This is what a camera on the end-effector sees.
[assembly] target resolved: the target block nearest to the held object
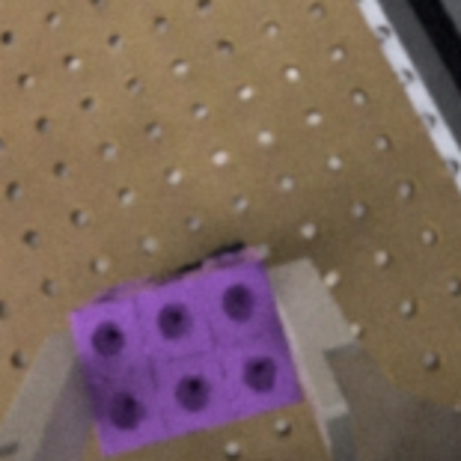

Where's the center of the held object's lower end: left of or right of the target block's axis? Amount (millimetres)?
2.8 mm left
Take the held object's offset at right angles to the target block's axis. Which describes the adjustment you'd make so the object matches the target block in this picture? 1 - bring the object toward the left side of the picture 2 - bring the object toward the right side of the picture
2
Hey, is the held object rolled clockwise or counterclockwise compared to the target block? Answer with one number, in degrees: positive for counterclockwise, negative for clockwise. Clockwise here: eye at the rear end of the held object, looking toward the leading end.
-10
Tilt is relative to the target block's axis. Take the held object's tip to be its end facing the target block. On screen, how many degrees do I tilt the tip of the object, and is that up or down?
3°, down
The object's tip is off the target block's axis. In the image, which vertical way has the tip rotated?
Up
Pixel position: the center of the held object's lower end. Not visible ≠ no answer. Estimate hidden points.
(192, 322)
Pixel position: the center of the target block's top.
(201, 316)
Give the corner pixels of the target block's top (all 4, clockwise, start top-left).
(116, 299), (242, 239), (287, 333), (157, 396)
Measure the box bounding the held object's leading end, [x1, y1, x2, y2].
[101, 246, 285, 400]
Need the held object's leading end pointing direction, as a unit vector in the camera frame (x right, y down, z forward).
[0.04, 0.10, 0.99]
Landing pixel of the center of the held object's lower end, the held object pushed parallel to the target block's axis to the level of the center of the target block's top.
(194, 315)
